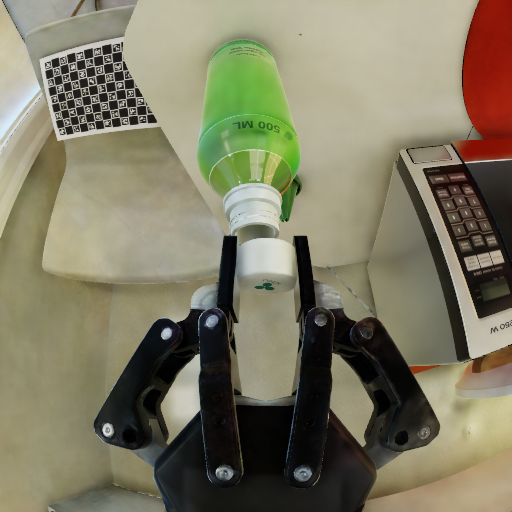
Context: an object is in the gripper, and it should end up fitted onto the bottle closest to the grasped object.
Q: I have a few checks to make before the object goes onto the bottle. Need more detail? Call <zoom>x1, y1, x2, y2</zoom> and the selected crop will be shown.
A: <zoom>200, 190, 320, 310</zoom>
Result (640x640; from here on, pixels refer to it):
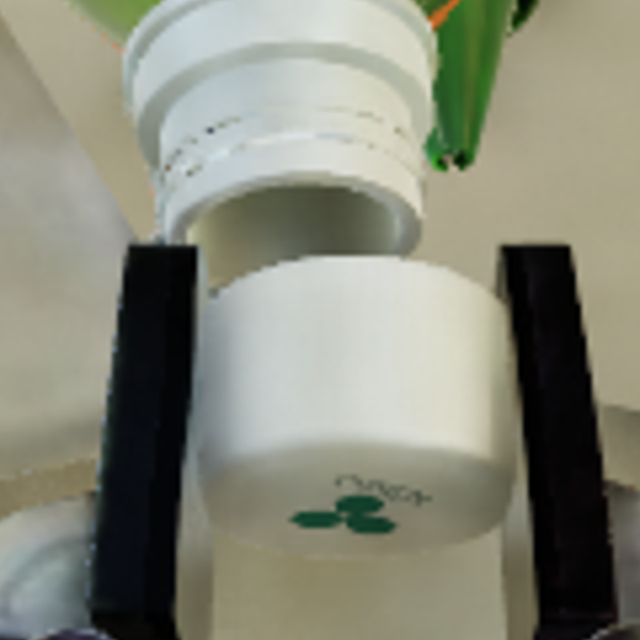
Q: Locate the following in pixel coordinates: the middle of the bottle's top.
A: (294, 242)
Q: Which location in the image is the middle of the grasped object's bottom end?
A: (355, 334)
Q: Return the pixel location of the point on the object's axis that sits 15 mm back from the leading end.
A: (355, 483)
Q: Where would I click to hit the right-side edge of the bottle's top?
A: (424, 231)
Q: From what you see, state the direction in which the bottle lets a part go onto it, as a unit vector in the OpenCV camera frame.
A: [-0.07, -0.90, 0.43]
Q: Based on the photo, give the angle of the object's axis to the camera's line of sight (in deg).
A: 61°
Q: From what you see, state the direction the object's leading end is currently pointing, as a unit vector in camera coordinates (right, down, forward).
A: [0.02, -0.88, 0.47]
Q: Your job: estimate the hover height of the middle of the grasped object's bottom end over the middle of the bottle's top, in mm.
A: 10.1 mm
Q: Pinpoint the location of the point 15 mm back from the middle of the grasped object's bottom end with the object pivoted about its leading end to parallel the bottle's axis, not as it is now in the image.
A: (369, 485)
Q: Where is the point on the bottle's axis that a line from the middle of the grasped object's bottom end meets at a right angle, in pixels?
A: (301, 337)
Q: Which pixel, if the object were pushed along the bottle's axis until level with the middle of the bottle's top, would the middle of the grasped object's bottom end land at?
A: (346, 239)
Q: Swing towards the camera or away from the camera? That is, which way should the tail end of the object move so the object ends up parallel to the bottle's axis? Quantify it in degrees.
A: away, 3°
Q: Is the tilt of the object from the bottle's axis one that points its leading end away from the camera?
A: yes
